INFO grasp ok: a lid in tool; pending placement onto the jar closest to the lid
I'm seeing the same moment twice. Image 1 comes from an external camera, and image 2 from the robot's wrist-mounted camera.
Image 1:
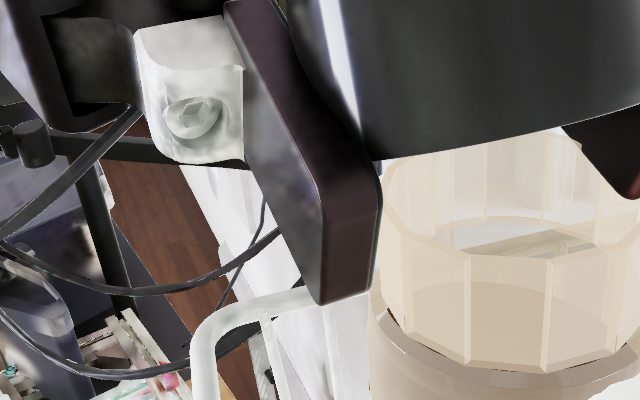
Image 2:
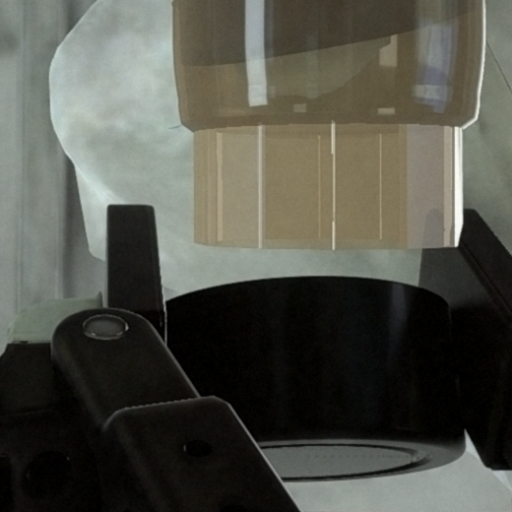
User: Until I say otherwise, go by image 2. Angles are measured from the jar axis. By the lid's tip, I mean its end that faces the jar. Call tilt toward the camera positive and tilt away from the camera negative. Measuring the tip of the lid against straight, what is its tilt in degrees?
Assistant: -21°
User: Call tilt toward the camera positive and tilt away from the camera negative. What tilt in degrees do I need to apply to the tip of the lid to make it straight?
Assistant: +21°
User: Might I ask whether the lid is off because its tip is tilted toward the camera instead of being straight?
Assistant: No
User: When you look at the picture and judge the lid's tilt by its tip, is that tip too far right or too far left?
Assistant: The tip is too far left.
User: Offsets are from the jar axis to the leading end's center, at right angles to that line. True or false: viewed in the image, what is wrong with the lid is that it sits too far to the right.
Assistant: False
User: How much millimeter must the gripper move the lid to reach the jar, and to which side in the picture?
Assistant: 5 mm to the right
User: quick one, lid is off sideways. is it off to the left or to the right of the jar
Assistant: to the left
